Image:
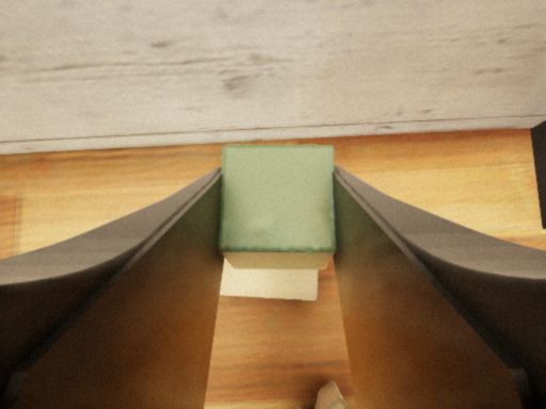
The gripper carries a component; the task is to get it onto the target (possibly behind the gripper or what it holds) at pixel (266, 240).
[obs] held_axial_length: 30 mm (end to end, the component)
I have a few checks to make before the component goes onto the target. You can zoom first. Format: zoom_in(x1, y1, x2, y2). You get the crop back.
zoom_in(150, 90, 410, 350)
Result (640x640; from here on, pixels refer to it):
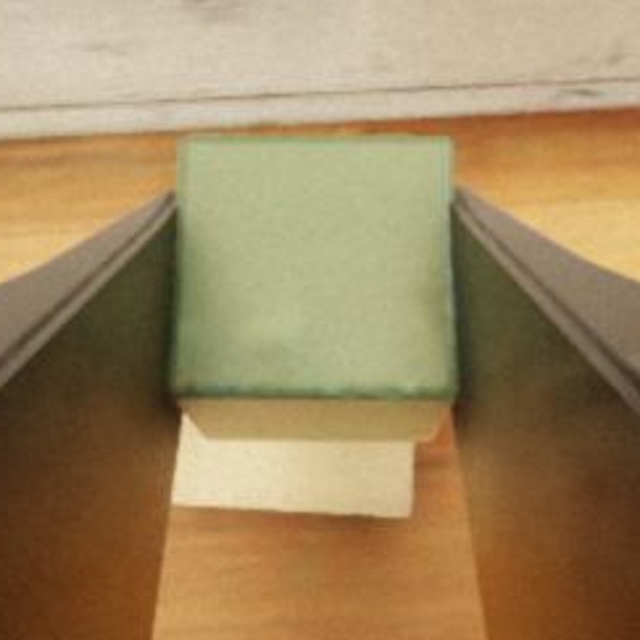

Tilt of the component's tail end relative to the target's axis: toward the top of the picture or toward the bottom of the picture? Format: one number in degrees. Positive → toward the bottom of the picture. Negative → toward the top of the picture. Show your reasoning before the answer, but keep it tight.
Bottom at [319, 331]
20 mm back along its center line: [317, 287]
If it were straight, that would be at [318, 308]
The difference has a component of 21.4 px toward the top of the picture
At about 8.83 px/mm, that's 21.4 / 8.83 = 2.4 mm
Its tail end leans asin(2.4 / 20) = 7° that way, so its bottom points toward the bottom of the picture
Answer: -7

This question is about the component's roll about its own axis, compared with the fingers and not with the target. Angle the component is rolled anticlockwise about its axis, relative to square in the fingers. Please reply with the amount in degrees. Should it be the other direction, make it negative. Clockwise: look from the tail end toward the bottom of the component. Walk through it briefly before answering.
Across its bottom, its midline runs from [207, 330] to [432, 332]
Square in the fingers, that would run from [207, 333] to [432, 329]
So it's rolled about 1° clockwise
Answer: -1

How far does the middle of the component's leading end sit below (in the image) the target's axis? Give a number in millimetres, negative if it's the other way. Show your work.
Bottom at [319, 331], target at [286, 370]
Gap along the axis ≈ 30.7 mm
Pushed straight on, it lands at [320, 355]
Its miss has a component of 14.7 px toward the top of the picture
Scale that way ≈ 6.21 px/mm
Offset = 14.7 / 6.21 = 2.4 mm
Answer: -2.4

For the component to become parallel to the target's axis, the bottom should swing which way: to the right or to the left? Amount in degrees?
Left, 1 degree
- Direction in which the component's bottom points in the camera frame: [0.03, 0.29, 0.96]
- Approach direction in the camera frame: [0.02, 0.18, 0.98]
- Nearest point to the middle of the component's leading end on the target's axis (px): [277, 349]
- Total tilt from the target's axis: 7 degrees
